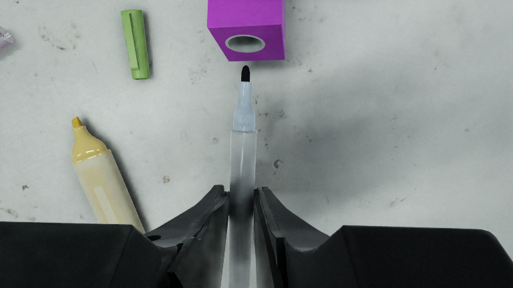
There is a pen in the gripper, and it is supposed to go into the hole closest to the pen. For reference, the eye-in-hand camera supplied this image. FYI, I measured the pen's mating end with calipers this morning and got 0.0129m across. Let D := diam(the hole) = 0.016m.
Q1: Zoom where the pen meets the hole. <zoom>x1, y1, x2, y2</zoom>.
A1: <zoom>180, 0, 350, 170</zoom>
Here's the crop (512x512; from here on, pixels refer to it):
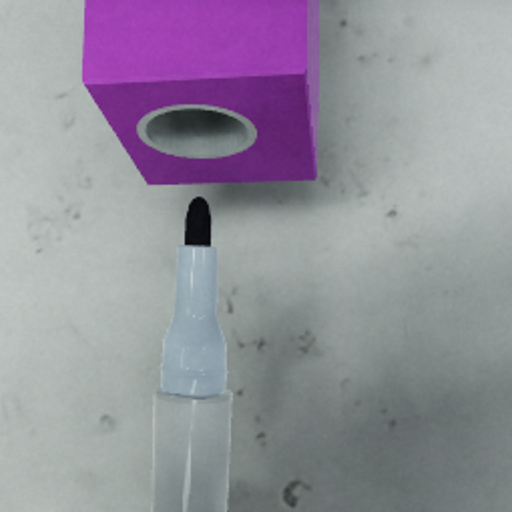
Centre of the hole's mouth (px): (197, 133)
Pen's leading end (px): (199, 196)
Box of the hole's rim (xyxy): [145, 108, 248, 155]
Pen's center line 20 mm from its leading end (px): (195, 324)
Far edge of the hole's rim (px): (196, 155)
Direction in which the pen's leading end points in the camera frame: [0.04, -0.97, -0.24]
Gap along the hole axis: 9 mm
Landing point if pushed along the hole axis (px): (200, 140)
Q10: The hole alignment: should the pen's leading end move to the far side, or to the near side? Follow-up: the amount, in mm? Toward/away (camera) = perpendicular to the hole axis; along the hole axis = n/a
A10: 2 mm to the near side
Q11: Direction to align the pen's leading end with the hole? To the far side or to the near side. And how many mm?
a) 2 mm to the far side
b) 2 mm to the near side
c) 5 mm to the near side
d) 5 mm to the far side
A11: b
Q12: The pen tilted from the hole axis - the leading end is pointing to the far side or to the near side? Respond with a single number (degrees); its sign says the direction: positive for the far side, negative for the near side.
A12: -18.4
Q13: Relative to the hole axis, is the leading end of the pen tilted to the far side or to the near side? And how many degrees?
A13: 18.4° to the near side
